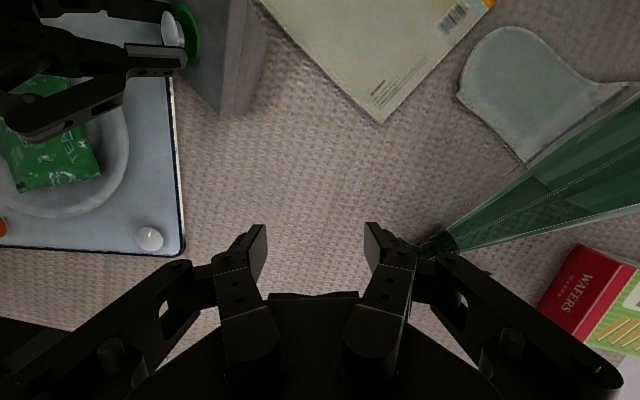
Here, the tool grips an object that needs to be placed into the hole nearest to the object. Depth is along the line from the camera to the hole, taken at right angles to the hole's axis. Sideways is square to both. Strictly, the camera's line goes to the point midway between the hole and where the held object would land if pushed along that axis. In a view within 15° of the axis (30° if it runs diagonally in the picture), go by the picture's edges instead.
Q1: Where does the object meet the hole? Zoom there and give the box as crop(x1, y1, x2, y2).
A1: crop(130, 0, 230, 100)
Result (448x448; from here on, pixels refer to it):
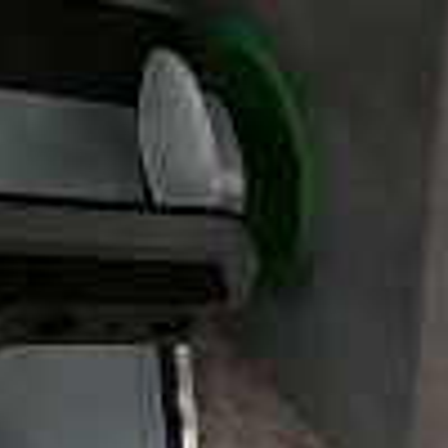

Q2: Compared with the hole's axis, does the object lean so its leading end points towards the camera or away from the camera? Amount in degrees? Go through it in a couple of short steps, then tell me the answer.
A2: If it were straight, the object would be seen about 65° from end-on
It's seen about 72° from end-on
Its back end leans 72 - 65 = 7° away from the camera, so its leading end points towards the camera
Final answer: 7° towards
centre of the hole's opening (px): [252, 157]
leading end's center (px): [221, 163]
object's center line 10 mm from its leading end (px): [155, 156]
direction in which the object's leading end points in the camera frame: [0.72, -0.28, 0.63]
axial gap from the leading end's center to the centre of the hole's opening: 4.4 mm
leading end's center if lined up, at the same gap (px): [226, 156]
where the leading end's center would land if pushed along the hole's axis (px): [247, 165]
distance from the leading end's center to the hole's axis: 2.5 mm
